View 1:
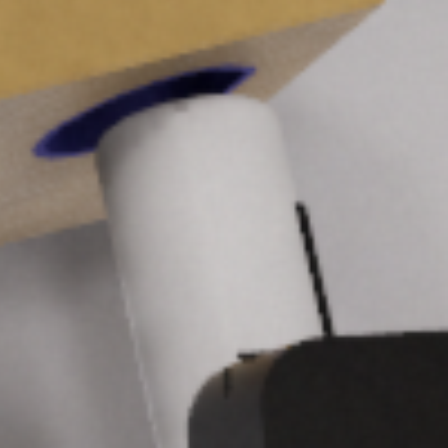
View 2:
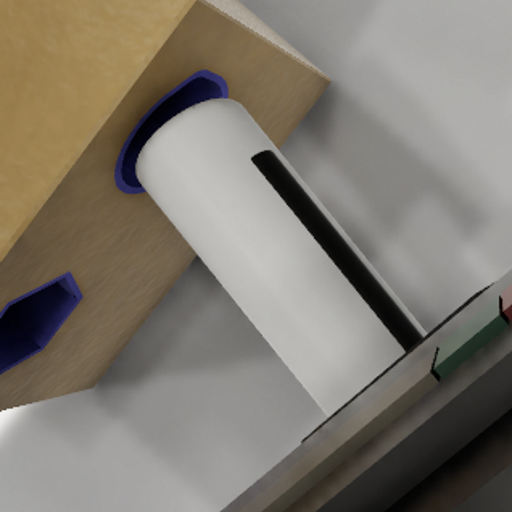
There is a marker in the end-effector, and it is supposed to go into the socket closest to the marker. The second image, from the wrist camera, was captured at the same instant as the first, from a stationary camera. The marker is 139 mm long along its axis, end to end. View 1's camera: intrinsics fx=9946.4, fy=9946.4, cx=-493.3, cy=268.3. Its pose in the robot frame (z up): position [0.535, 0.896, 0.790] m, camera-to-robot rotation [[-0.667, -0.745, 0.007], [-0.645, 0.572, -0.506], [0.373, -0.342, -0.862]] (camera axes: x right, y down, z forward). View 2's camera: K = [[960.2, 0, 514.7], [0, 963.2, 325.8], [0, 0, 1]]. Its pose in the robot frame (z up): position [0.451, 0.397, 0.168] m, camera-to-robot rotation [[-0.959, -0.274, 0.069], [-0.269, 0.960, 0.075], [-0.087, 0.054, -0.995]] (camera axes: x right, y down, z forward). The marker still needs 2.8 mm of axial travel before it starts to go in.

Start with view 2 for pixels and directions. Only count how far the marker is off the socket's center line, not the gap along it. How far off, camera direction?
3.5 mm too close to the camera.
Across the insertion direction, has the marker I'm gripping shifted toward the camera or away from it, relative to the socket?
It has shifted toward the camera.
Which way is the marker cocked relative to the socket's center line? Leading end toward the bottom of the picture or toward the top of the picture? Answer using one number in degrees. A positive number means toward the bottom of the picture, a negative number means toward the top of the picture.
-10
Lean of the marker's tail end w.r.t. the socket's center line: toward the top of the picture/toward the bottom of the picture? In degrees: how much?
10° down
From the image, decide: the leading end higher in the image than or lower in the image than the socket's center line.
higher
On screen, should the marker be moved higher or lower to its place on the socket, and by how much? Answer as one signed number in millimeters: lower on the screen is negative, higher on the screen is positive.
-0.6 mm
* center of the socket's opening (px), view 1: [144, 110]
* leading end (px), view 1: [182, 122]
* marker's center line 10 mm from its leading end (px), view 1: [205, 225]
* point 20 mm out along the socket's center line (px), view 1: [223, 312]
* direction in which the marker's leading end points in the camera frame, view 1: [-0.18, -0.93, 0.31]
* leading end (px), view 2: [184, 135]
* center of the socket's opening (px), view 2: [174, 132]
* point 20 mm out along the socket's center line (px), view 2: [284, 226]
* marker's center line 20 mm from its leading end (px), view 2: [278, 250]
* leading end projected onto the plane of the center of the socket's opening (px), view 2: [169, 121]
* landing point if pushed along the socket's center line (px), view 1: [171, 94]
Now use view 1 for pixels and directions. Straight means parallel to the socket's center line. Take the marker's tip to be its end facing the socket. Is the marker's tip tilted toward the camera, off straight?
No.
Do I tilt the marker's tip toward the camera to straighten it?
Yes.
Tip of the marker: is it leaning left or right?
Right.
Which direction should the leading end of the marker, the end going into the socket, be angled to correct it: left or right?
left
